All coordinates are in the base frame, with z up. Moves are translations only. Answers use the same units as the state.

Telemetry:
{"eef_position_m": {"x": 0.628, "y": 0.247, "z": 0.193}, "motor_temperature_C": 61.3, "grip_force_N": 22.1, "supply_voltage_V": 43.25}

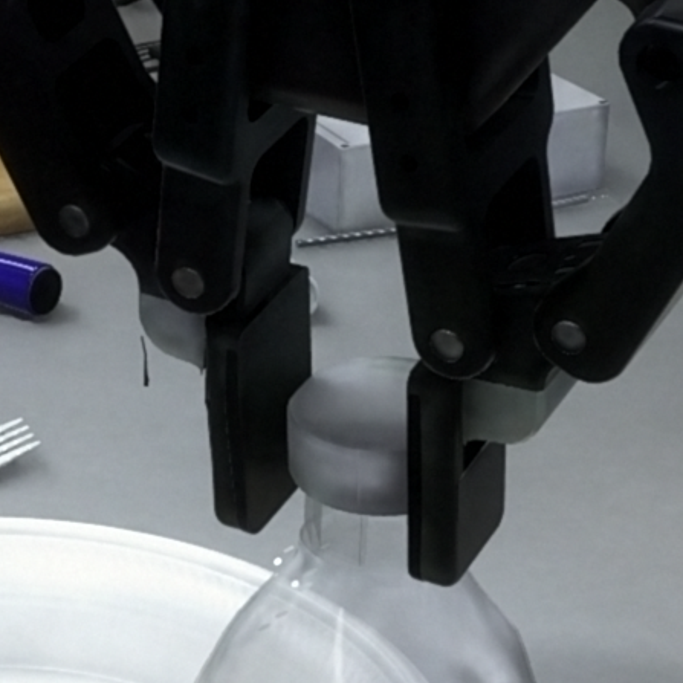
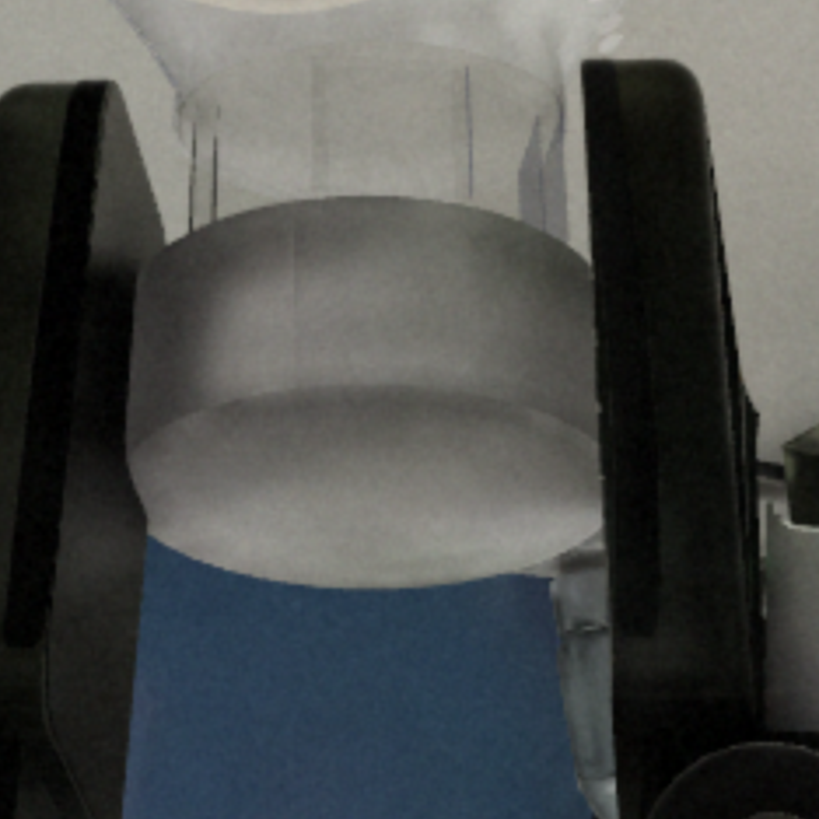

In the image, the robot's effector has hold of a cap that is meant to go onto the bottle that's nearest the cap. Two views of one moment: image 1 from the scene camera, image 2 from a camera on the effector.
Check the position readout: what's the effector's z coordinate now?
0.193
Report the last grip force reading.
22.1 N
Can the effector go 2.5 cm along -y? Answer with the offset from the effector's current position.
{"x": 0.000, "y": -0.025, "z": 0.000}
